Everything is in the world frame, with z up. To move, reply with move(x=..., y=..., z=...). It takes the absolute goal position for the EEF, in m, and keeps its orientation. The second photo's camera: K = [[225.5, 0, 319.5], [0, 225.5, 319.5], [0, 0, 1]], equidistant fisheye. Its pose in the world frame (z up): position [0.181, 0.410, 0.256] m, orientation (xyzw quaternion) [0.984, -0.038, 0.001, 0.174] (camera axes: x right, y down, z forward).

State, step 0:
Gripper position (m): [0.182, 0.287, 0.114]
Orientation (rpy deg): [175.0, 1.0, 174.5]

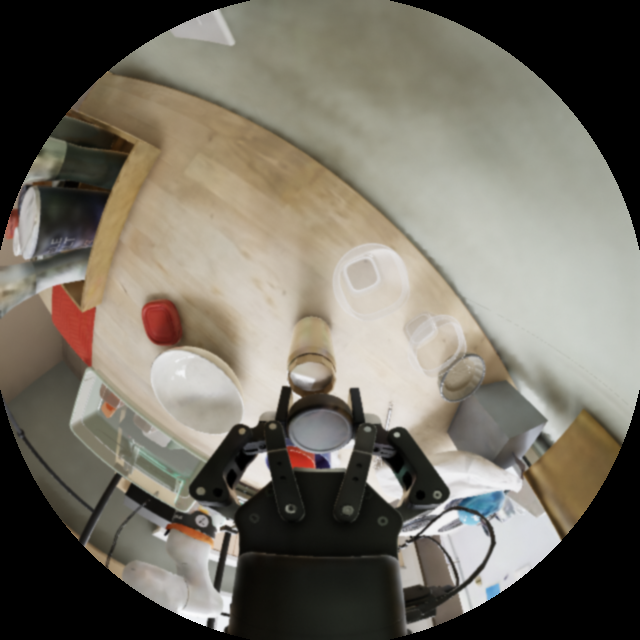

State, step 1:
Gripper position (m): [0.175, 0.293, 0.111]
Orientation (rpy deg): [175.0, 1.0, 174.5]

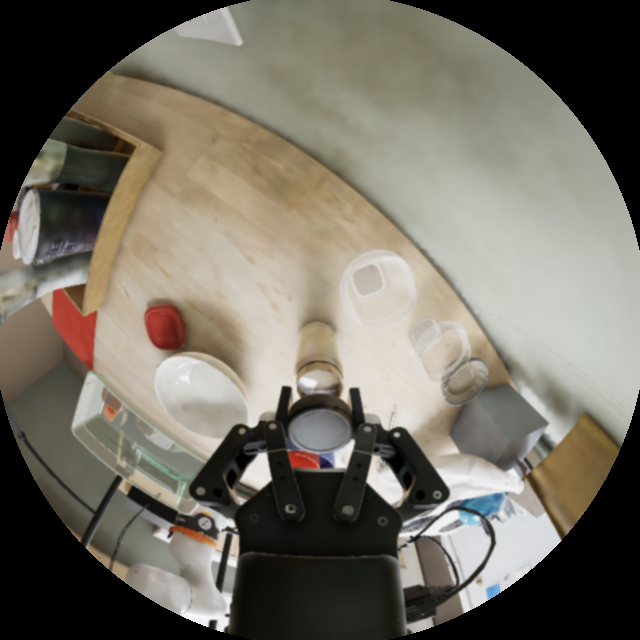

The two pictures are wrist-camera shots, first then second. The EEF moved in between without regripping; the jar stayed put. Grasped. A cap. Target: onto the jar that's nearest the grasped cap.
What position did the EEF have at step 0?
[0.182, 0.287, 0.114]
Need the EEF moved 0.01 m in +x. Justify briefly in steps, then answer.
Now at [0.175, 0.293, 0.111]
Move by [0.010, 0.000, 0.000]
x: 0.175 + 0.010 = 0.185
y: 0.293 + 0.000 = 0.293
z: 0.111 + 0.000 = 0.111
Answer: move(x=0.185, y=0.293, z=0.111)
